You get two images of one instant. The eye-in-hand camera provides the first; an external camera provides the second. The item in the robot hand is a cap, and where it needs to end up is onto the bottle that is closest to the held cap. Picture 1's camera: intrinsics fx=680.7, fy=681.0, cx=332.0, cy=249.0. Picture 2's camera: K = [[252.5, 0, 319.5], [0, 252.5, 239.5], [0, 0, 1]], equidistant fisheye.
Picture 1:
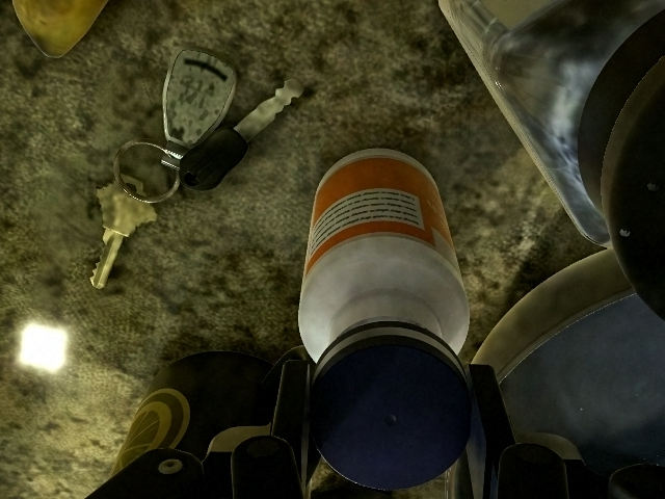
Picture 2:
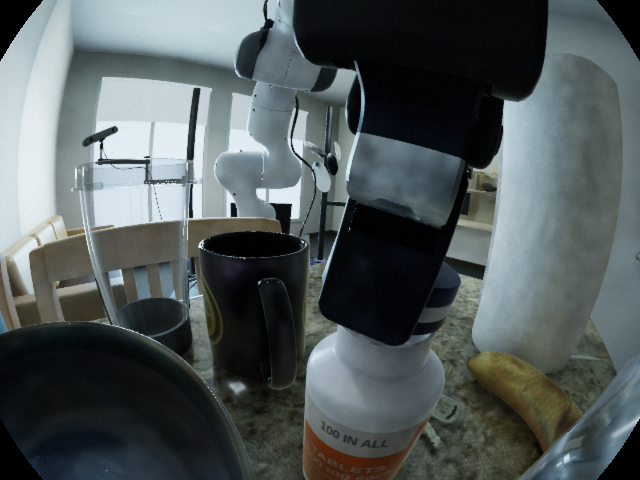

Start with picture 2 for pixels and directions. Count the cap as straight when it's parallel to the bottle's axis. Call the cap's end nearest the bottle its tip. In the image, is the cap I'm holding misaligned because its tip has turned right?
No

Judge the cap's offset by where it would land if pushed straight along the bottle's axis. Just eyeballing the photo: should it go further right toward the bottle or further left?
It should go further right.

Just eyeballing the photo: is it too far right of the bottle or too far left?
It's too far left.
